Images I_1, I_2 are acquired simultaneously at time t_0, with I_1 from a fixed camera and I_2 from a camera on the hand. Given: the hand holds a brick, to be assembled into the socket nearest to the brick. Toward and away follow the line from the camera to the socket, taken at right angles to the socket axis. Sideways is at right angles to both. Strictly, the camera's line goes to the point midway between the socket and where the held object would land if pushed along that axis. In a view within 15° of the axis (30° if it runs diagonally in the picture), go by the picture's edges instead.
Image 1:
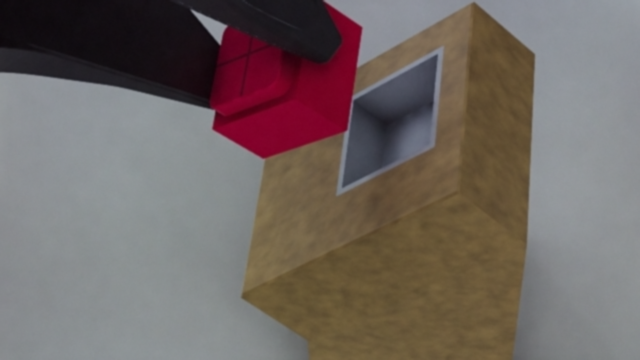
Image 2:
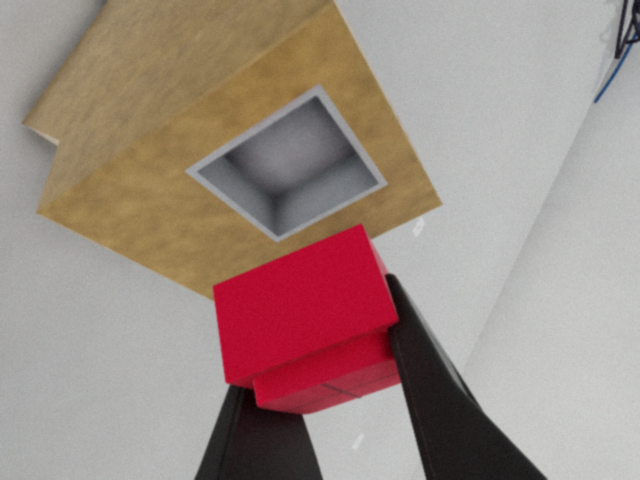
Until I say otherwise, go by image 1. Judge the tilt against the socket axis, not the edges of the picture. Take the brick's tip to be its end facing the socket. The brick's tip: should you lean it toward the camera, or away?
toward

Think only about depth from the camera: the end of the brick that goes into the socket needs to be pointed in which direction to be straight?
Toward the camera

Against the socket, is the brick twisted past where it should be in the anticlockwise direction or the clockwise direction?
clockwise

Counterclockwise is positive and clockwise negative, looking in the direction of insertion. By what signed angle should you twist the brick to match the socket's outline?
+9°

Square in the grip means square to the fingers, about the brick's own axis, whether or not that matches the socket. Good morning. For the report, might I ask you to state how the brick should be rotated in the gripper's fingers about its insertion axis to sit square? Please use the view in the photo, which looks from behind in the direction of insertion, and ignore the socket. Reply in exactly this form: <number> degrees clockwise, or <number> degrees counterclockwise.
10 degrees counterclockwise

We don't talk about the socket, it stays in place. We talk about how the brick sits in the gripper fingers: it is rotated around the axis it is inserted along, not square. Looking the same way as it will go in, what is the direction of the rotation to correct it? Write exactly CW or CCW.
CCW

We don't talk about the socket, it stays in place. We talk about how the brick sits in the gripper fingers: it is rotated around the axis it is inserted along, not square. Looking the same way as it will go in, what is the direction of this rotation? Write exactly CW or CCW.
CW

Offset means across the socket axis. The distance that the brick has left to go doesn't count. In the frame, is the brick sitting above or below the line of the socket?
Below

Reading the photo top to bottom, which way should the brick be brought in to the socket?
Toward the top

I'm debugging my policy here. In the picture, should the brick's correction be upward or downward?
Upward

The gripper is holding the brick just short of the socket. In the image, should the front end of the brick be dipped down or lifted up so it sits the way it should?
down

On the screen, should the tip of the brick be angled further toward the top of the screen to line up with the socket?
No

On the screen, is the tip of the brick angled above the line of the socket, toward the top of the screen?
Yes
